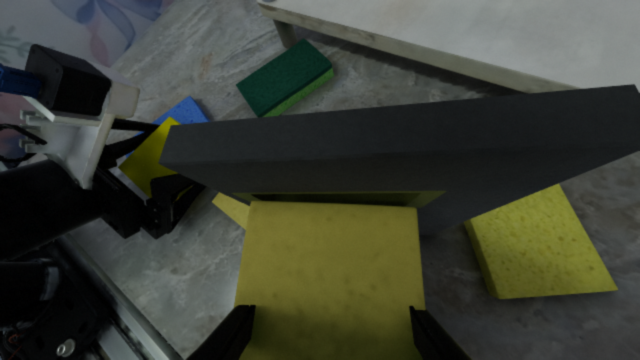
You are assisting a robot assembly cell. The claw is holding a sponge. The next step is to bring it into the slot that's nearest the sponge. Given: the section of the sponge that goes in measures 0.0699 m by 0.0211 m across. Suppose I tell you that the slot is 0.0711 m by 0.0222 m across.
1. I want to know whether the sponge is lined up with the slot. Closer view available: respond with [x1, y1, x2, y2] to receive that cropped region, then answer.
[200, 90, 470, 360]
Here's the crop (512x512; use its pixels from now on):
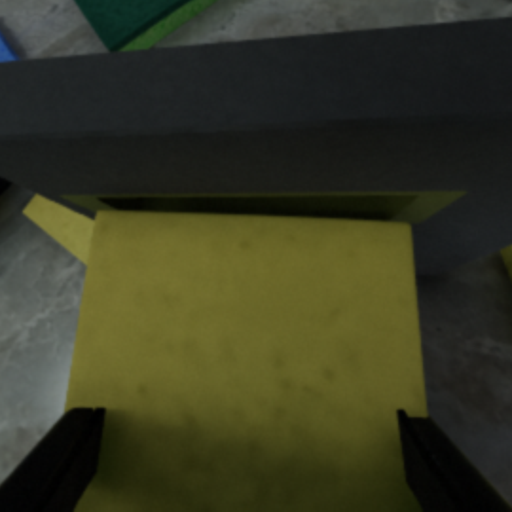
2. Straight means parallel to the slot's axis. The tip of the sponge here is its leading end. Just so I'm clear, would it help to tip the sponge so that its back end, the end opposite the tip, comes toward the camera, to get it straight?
No
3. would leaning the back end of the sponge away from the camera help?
yes
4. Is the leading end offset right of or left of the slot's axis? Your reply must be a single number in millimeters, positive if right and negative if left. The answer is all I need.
-0.1
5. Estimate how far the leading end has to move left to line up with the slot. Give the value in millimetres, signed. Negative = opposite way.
-0.1
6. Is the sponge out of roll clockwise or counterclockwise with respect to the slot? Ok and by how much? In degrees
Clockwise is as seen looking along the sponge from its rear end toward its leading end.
10° clockwise
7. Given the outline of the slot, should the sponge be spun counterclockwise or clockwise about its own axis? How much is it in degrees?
10° counterclockwise
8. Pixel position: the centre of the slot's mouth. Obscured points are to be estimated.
x=250, y=209
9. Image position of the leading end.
x=249, y=225
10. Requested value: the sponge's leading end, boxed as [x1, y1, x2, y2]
[102, 208, 407, 240]
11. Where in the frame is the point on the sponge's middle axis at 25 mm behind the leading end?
x=246, y=335
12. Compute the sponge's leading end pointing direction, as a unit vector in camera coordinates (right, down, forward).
[0.05, -0.92, 0.38]
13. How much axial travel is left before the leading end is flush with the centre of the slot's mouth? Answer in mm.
3.3 mm
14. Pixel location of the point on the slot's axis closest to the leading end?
x=250, y=223
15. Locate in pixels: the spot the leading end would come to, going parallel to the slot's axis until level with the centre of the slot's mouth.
x=250, y=212
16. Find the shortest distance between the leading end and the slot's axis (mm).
2.7
